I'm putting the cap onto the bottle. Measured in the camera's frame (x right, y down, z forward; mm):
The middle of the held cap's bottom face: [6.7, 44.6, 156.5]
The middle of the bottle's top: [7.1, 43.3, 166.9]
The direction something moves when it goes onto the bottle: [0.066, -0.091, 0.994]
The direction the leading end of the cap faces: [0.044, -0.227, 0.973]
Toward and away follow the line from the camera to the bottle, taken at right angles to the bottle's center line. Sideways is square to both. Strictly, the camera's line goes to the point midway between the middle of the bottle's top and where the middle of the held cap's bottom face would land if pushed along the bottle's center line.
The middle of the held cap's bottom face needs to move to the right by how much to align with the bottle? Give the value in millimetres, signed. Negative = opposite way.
-0.3
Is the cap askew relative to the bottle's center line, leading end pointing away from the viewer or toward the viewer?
toward
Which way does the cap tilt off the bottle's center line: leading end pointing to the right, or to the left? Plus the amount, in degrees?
2° left
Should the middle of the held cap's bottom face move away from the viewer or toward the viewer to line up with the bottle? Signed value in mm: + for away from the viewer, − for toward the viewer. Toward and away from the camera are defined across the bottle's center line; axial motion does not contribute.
-0.2
